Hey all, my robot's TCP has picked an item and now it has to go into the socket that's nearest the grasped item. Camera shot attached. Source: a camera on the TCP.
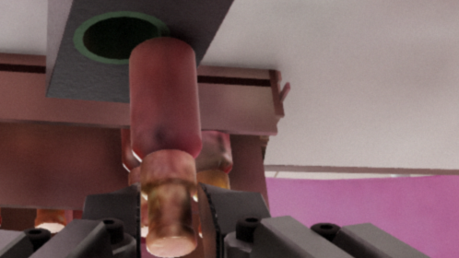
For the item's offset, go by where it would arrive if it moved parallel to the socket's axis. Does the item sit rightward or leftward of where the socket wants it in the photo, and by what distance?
Rightward, 11 mm
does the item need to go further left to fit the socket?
yes
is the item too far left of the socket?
no
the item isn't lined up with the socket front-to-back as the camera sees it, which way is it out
back, away from the camera
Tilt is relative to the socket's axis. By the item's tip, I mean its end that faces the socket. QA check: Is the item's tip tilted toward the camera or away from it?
The tip is tilted 3° away from the camera.
